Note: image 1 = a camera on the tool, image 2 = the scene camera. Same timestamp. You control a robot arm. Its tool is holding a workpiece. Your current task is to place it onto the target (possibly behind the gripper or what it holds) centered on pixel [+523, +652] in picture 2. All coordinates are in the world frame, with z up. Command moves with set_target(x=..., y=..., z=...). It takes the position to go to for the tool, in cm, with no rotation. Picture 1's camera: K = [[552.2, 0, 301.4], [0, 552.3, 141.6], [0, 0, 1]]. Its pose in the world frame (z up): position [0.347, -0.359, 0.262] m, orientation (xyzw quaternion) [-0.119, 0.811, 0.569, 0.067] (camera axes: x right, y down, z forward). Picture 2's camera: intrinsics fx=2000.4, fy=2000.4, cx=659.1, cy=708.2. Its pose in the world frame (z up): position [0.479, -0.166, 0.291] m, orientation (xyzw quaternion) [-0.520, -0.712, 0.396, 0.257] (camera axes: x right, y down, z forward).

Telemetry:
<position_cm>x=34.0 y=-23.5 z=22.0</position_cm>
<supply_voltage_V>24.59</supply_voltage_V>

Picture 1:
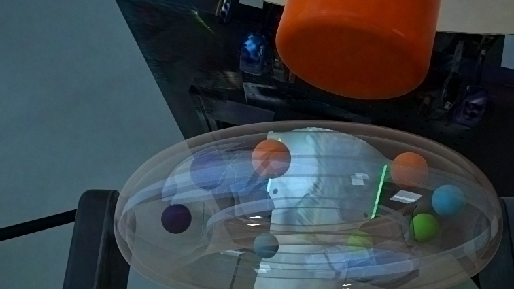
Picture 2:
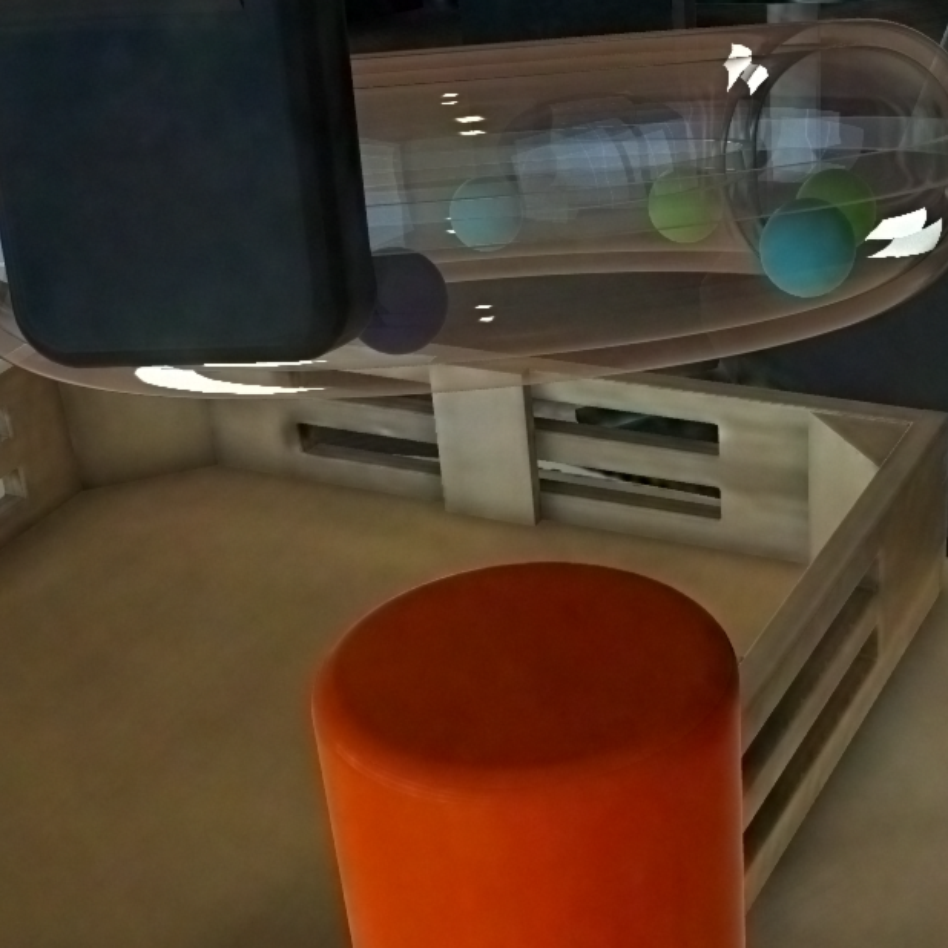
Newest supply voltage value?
24.59 V
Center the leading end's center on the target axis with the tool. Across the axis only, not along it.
set_target(x=33.8, y=-23.5, z=22.0)
